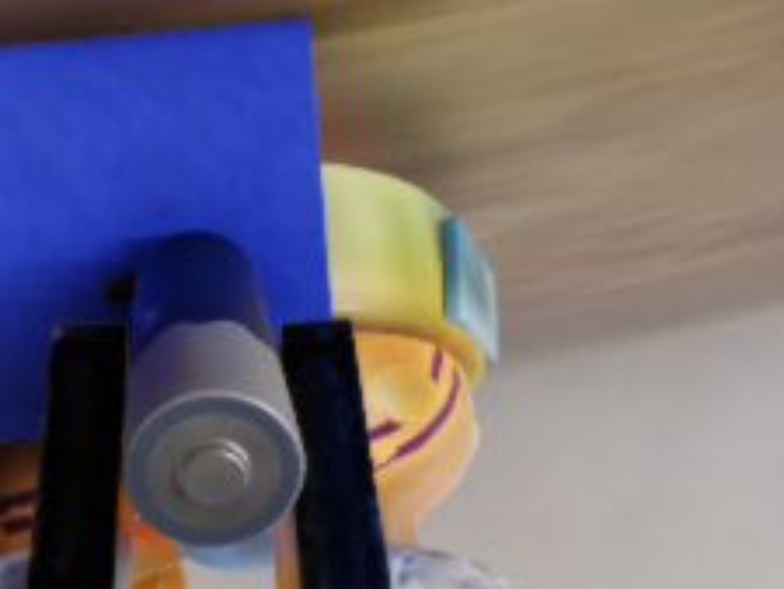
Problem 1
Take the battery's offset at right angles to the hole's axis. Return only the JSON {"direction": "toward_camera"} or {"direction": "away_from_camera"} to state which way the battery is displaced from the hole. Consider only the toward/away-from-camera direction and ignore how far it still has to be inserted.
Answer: {"direction": "toward_camera"}

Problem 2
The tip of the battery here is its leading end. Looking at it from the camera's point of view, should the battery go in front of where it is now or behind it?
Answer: behind

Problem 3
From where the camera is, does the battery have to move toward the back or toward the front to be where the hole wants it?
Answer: back
